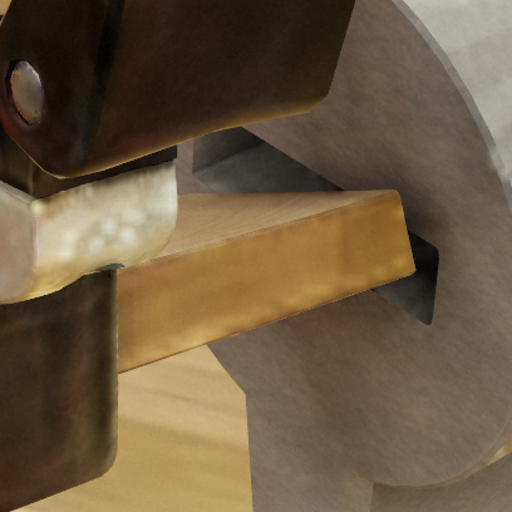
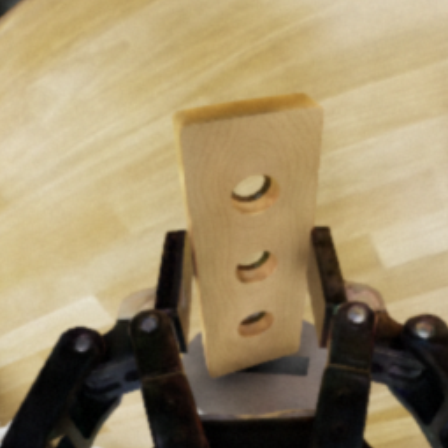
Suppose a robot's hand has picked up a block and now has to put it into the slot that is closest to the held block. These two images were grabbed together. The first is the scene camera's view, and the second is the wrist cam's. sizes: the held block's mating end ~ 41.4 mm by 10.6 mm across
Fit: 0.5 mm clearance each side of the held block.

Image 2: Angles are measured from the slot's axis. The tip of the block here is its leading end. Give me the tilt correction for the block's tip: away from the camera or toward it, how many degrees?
Toward the camera, 8°
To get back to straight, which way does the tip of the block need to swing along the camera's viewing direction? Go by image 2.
Toward the camera
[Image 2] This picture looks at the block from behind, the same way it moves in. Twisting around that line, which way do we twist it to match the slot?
Clockwise.
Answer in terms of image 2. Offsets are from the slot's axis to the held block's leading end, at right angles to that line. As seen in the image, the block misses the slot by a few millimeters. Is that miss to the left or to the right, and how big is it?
To the left, 3 mm
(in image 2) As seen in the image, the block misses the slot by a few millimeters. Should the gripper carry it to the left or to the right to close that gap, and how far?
To the right, 3 mm
